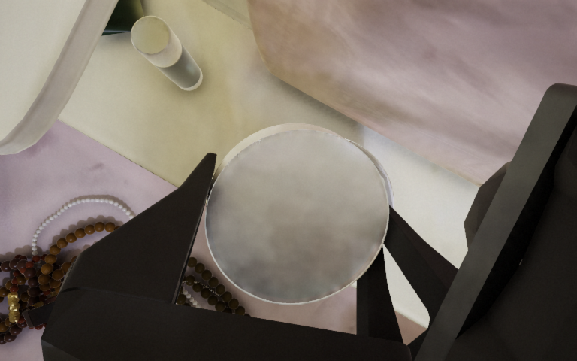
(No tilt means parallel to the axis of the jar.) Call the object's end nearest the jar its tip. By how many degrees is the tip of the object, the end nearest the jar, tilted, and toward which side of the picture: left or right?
6° to the left
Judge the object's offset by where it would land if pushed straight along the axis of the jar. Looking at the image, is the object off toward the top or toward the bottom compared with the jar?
It's off toward the top of the image.
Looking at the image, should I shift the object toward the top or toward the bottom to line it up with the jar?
Shift it toward the bottom of the image.
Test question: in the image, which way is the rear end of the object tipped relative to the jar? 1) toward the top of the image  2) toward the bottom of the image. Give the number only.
2
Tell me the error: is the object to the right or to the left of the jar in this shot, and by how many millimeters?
To the left, 17.0 millimeters
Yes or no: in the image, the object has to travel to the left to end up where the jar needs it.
No
